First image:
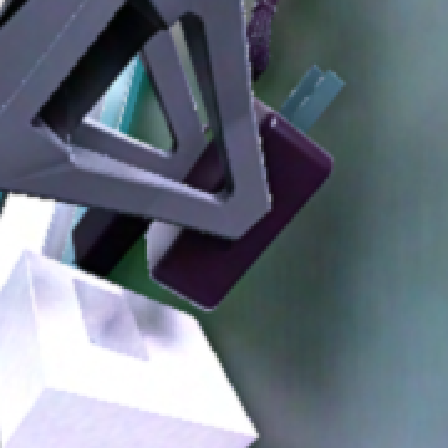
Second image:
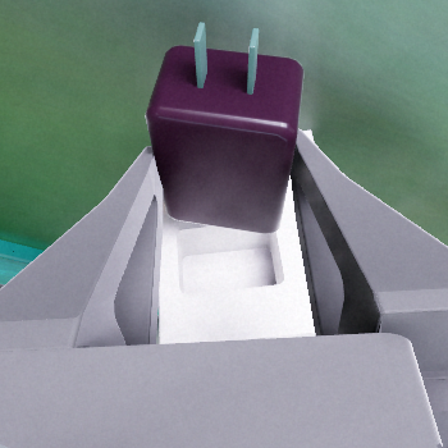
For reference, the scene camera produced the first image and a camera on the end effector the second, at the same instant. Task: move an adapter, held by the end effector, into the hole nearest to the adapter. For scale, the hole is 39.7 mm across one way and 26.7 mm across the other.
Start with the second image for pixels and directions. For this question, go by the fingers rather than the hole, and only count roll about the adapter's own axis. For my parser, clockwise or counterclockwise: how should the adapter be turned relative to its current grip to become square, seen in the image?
counterclockwise

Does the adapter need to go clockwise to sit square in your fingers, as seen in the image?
No

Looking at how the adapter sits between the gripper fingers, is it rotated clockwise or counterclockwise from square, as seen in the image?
Clockwise

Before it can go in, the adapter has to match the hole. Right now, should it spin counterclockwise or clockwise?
counterclockwise

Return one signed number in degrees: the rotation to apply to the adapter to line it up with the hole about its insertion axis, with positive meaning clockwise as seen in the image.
-16

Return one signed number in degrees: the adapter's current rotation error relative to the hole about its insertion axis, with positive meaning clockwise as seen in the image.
16

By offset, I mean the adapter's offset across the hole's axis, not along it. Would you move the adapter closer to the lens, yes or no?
Yes
